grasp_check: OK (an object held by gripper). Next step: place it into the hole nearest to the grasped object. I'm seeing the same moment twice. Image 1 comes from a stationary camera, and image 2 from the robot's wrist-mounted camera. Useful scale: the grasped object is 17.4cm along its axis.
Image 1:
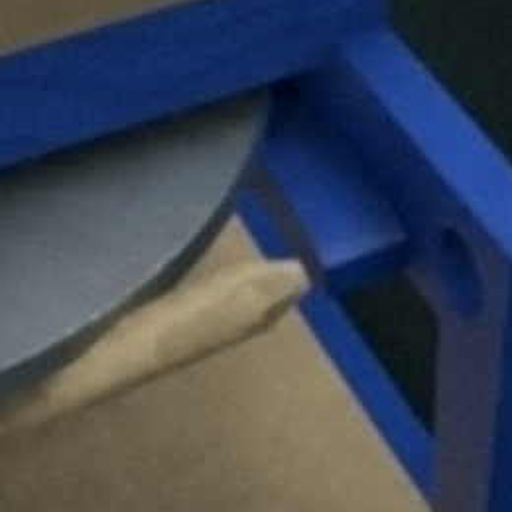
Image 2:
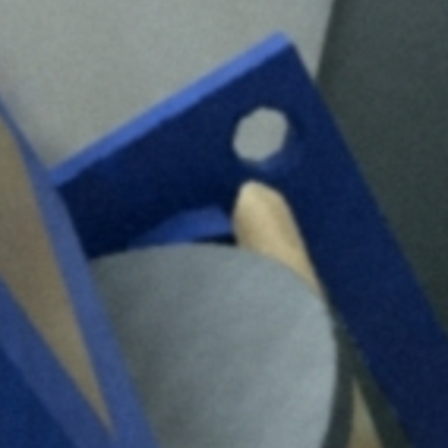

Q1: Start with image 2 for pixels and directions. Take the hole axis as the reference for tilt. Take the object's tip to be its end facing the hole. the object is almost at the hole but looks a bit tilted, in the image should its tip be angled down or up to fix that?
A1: its tip should be angled down.
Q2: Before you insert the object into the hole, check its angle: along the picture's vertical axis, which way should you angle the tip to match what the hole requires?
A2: Down
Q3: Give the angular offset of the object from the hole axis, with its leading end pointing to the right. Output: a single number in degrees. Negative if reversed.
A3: 1
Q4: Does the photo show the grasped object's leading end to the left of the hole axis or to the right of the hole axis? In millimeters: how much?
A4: left, 6.3 mm
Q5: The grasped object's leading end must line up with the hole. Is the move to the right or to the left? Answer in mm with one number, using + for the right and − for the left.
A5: 6.3
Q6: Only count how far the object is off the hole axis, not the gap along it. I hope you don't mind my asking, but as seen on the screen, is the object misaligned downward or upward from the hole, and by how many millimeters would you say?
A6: Downward, 1.9 mm
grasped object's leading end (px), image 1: (305, 274)
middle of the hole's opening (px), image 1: (456, 269)
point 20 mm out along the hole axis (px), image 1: (297, 333)
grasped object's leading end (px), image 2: (251, 190)
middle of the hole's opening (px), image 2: (266, 141)
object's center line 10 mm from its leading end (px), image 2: (267, 233)
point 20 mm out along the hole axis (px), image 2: (301, 183)
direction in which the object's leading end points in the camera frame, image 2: [-0.25, -0.69, 0.68]
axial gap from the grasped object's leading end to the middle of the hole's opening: 15.9 mm
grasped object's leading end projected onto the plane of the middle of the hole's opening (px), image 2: (227, 157)
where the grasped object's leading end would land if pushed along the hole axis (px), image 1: (428, 227)
